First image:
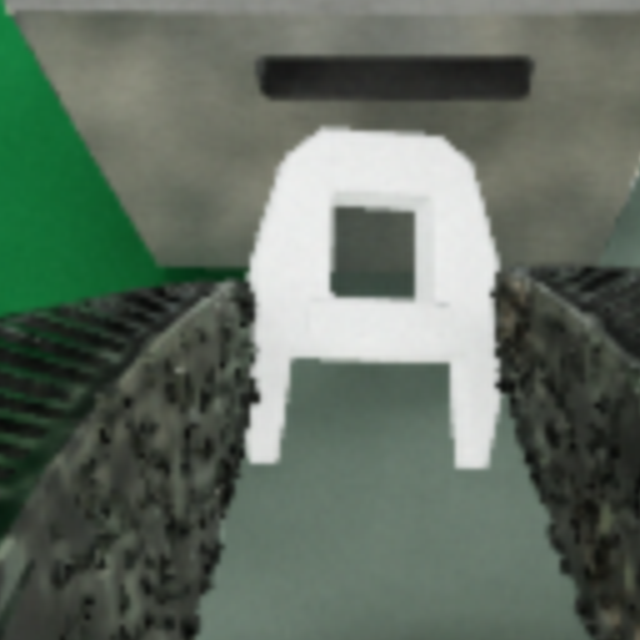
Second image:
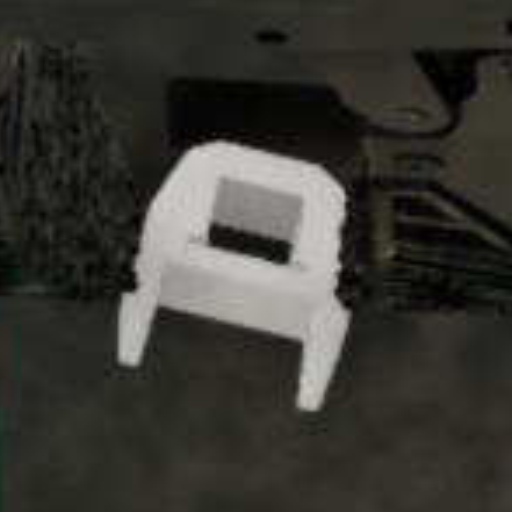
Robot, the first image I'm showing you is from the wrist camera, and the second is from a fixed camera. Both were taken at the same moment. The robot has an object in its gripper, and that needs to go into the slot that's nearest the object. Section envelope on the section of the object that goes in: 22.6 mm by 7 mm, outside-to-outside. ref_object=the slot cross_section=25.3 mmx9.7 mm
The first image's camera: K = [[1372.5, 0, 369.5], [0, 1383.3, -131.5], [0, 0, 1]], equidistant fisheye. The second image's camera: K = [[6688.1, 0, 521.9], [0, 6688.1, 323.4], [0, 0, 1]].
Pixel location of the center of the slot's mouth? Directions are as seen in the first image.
(394, 79)
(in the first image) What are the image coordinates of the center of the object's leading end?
(375, 139)
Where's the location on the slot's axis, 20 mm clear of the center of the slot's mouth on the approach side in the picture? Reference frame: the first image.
(391, 291)
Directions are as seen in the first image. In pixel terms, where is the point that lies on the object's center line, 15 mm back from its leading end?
(373, 300)
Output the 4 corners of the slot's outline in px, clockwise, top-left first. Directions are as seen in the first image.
(251, 56), (535, 56), (527, 99), (262, 99)
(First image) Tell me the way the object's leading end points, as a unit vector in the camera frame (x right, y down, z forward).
[0.01, -0.90, 0.43]
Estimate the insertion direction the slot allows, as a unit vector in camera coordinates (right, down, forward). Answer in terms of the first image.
[0.02, -0.84, 0.54]
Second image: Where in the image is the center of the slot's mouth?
(285, 121)
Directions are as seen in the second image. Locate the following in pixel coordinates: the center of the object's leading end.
(264, 173)
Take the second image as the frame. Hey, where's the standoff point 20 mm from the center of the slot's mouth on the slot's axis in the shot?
(257, 228)
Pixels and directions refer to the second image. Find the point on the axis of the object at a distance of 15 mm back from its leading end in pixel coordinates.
(244, 268)
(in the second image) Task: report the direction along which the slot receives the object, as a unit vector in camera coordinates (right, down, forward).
[0.11, -0.57, 0.81]
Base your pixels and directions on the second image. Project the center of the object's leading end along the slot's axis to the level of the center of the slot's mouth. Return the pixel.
(270, 150)
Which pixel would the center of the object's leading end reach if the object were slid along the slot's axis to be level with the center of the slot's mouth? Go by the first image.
(376, 95)
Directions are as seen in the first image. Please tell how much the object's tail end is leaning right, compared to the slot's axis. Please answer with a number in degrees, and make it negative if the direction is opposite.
0
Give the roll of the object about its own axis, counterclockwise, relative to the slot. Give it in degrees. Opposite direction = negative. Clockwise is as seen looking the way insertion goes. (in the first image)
-15
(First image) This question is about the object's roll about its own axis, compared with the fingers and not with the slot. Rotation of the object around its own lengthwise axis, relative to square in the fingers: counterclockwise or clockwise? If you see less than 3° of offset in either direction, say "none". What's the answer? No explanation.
Clockwise
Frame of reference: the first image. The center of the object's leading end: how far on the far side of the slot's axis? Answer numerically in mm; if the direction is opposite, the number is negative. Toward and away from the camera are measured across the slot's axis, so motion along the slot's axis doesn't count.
4
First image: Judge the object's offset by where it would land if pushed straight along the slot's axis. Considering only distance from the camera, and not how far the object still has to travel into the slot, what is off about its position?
It is too far from the camera
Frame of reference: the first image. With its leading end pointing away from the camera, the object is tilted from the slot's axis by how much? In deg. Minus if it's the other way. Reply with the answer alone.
-7
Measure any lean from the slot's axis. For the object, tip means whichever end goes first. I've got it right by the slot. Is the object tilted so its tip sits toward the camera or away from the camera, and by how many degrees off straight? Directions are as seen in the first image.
Tip toward the camera, 7°
